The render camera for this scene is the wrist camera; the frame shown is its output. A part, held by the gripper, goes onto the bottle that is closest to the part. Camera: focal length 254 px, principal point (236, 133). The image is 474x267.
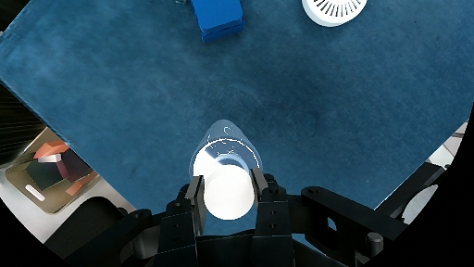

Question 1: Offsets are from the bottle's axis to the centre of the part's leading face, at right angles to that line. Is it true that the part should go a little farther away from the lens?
No
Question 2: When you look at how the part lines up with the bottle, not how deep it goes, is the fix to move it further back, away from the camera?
No
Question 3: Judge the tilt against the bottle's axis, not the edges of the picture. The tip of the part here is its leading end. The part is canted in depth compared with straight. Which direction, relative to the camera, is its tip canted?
Toward the camera
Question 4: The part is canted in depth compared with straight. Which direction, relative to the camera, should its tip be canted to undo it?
Away from the camera
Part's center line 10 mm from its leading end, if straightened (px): (228, 192)
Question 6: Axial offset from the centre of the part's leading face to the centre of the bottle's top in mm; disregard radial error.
Unclear at this size: about 2 to 22 mm. A closer look would settle it.
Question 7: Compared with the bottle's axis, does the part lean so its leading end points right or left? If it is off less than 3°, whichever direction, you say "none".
none
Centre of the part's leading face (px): (228, 187)
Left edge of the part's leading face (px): (204, 189)
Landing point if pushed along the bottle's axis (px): (228, 180)
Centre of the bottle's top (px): (227, 175)
